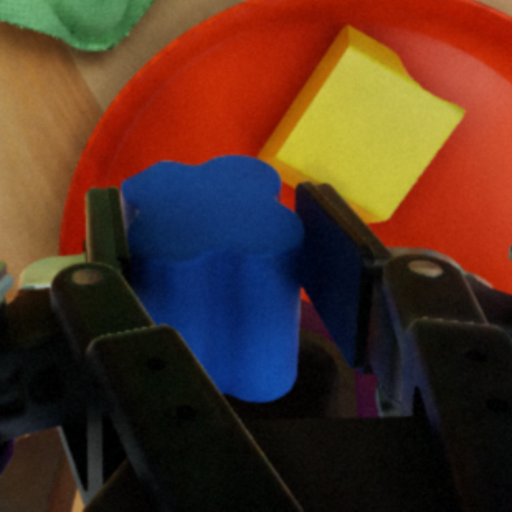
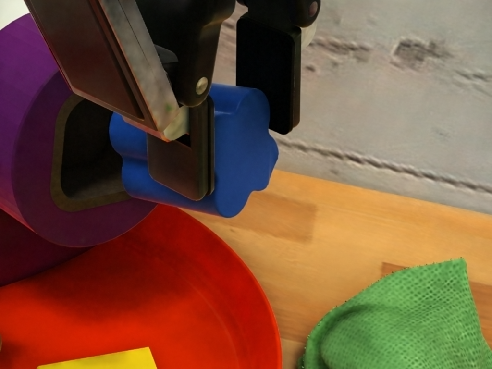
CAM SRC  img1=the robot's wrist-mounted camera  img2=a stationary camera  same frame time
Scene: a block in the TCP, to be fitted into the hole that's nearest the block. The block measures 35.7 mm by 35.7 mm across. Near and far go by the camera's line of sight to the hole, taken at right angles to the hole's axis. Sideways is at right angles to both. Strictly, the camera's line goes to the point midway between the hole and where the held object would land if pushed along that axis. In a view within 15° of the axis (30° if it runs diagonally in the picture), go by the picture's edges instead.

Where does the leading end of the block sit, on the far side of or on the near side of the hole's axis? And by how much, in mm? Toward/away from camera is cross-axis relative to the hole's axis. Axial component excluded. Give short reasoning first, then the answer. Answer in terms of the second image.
The second image: leading end at x=149, y=136, hole at x=108, y=145
The first image: leading end at x=208, y=342, hole at x=258, y=370
Let g be the gap along the axis, d the offset away from the second image's camera, and s the offset downward in the second image
s ≈ -9.3 mm
In the second image it looks 10.4 mm out along the axis: 0.69 g + 0.72 d + 0.01 s = 10.4
In the first image it looks -12.3 mm across the axis (right is positive): -0.9 d + 0.44 s = -12.3
Solving: g = 5.7 mm, d = 9.1 mm
Answer: far side, 9.1 mm
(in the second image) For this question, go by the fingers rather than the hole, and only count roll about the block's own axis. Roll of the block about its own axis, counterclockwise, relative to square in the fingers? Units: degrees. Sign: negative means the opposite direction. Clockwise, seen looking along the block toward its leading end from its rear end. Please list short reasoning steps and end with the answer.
Across its leading end, its midline runs from x=136, y=89 to x=161, y=181
Square in the fingers, that would run from x=137, y=89 to x=160, y=181
So it's rolled about 1° counterclockwise
Answer: 1
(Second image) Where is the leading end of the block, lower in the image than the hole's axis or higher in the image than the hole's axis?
higher
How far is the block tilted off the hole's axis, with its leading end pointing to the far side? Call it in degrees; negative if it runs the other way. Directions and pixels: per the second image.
-3
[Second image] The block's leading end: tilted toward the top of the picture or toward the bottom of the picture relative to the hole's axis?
down
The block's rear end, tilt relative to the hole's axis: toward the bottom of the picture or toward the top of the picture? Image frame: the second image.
up
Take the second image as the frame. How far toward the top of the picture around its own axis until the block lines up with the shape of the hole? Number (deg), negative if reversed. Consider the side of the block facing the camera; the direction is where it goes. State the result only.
19
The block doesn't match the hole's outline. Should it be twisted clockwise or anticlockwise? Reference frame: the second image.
clockwise
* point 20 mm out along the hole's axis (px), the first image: x=276, y=298
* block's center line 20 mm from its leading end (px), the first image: x=207, y=275
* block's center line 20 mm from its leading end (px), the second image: x=195, y=144
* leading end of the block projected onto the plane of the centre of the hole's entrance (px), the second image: x=138, y=130
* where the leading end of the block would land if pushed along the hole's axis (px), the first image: x=204, y=362
